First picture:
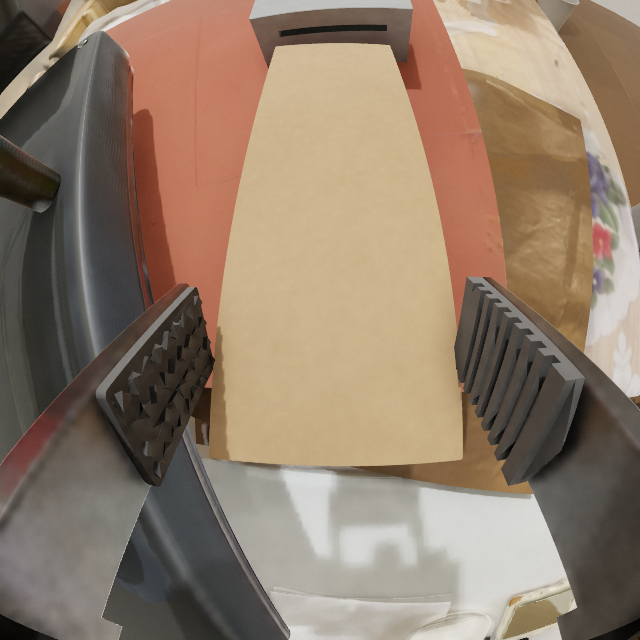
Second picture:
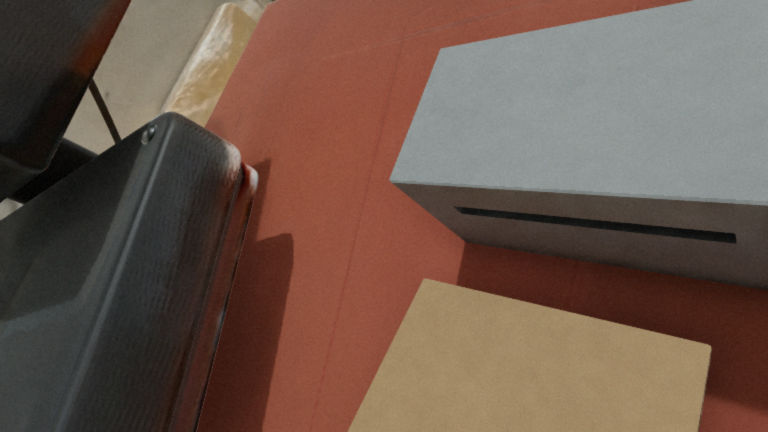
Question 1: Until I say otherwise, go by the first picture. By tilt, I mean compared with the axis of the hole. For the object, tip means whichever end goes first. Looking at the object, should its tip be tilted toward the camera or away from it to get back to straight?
toward

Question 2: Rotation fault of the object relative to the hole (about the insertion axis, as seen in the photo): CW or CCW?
CW

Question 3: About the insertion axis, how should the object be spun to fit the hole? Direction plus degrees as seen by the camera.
CCW 4°

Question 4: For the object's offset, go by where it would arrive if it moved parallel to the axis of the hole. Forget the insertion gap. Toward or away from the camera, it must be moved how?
Away from the camera

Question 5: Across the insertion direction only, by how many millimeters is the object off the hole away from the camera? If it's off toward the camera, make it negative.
-2.9 mm
